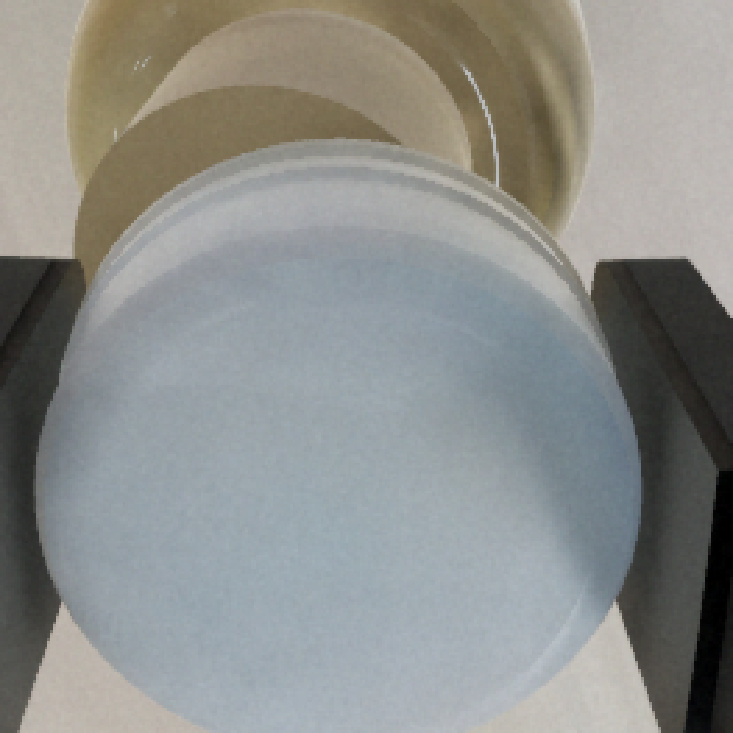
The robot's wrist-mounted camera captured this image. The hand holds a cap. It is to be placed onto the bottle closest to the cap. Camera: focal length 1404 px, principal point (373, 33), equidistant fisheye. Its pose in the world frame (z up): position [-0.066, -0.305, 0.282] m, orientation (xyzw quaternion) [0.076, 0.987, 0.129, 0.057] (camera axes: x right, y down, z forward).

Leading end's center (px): (337, 396)
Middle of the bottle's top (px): (264, 274)
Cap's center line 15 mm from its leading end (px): (338, 493)
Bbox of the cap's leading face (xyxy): [69, 137, 603, 617]
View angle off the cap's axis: 25.6°
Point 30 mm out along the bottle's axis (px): (193, 455)
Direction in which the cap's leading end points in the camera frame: [-0.03, -0.19, 0.98]
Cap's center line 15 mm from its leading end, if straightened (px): (311, 507)
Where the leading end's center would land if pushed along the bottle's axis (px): (361, 292)
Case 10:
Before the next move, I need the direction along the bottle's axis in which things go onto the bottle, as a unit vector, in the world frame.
[0.00, 0.00, -1.00]
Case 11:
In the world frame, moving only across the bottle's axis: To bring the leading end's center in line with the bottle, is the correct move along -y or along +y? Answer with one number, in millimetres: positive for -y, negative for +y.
2.7
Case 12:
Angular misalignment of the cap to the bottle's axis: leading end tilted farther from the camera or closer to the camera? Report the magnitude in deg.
6.4° farther
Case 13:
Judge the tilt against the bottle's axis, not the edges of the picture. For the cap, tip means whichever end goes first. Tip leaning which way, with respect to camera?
Away from the camera.
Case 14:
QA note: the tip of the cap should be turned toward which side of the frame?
Right
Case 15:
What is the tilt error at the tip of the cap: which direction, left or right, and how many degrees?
Left, 5.4°
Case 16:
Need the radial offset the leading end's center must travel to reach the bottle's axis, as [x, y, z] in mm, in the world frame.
[8.3, -2.7, 0.0]
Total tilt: 8.4°
